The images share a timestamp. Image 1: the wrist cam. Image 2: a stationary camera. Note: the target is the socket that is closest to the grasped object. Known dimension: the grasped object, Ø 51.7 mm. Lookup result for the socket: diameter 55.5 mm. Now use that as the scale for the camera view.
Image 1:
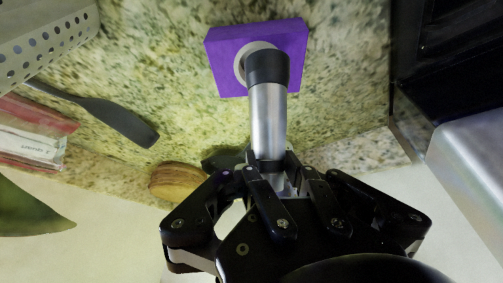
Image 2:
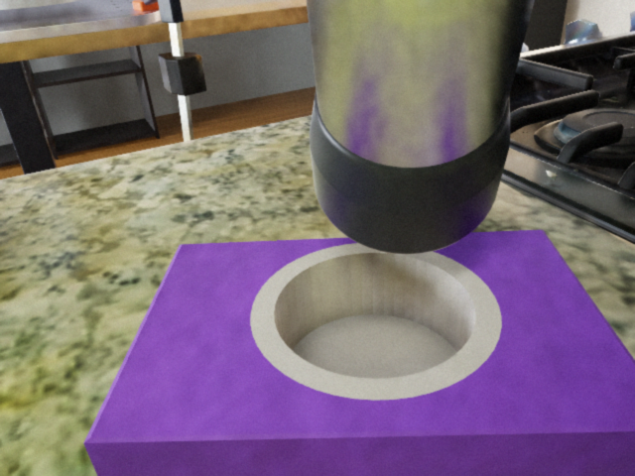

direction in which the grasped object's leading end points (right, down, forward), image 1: [0.00, -0.99, 0.10]
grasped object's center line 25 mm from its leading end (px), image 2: (408, 117)
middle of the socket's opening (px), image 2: (372, 305)
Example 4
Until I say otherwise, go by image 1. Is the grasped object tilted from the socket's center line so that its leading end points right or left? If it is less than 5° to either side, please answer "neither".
neither
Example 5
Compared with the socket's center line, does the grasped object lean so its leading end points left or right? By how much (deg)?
2° right
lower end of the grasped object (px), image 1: (267, 62)
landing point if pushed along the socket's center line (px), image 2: (401, 261)
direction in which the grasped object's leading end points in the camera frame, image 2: [0.10, 0.47, 0.88]
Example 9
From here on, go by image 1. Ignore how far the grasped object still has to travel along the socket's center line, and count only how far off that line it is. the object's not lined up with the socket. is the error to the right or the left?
to the right
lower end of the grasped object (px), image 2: (403, 175)
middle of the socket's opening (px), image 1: (258, 68)
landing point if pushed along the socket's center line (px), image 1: (266, 51)
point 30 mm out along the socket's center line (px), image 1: (259, 81)
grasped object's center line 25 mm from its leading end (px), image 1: (267, 83)
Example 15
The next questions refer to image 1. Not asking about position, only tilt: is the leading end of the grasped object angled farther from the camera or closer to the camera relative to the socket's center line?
closer
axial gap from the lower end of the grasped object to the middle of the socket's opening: 29.5 mm
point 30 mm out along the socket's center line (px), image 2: (371, 210)
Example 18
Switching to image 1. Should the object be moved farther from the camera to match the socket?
Yes
